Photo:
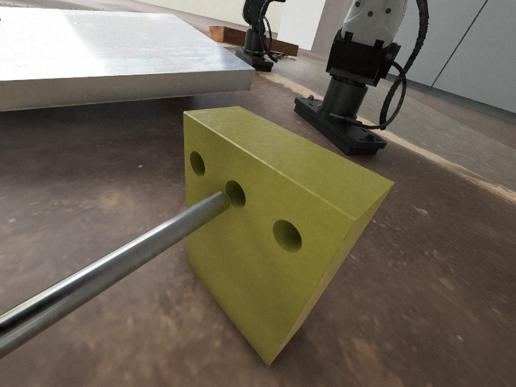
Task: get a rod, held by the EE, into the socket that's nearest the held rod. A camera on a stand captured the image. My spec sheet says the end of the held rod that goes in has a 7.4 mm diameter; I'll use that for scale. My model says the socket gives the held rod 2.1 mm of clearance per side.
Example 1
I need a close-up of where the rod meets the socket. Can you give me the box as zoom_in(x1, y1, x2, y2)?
zoom_in(120, 140, 270, 290)
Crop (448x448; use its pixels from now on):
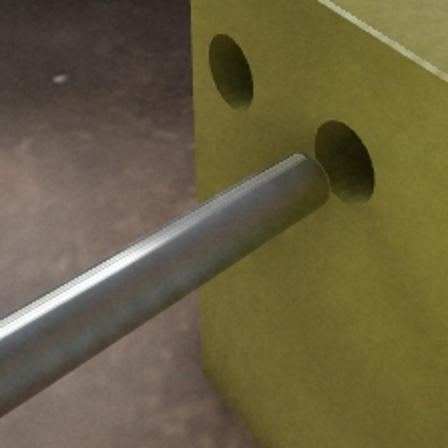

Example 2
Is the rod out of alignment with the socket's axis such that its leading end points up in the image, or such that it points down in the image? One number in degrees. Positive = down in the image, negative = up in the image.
-7.1

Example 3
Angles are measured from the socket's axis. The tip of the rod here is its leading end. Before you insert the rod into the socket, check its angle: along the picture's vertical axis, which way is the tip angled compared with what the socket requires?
Up

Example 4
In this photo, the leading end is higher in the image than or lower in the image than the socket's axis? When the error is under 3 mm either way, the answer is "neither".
neither

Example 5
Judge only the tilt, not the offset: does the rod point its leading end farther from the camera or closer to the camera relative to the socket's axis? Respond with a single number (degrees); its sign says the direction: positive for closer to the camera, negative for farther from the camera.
-0.9

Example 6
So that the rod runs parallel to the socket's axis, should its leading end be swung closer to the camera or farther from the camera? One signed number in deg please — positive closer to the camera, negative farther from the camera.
0.9
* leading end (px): (313, 175)
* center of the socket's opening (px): (343, 163)
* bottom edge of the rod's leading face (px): (328, 202)
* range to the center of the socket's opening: 8.3 cm
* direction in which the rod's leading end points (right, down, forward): [0.63, -0.43, 0.64]
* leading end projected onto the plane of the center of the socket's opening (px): (343, 162)
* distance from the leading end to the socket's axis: 0.3 mm
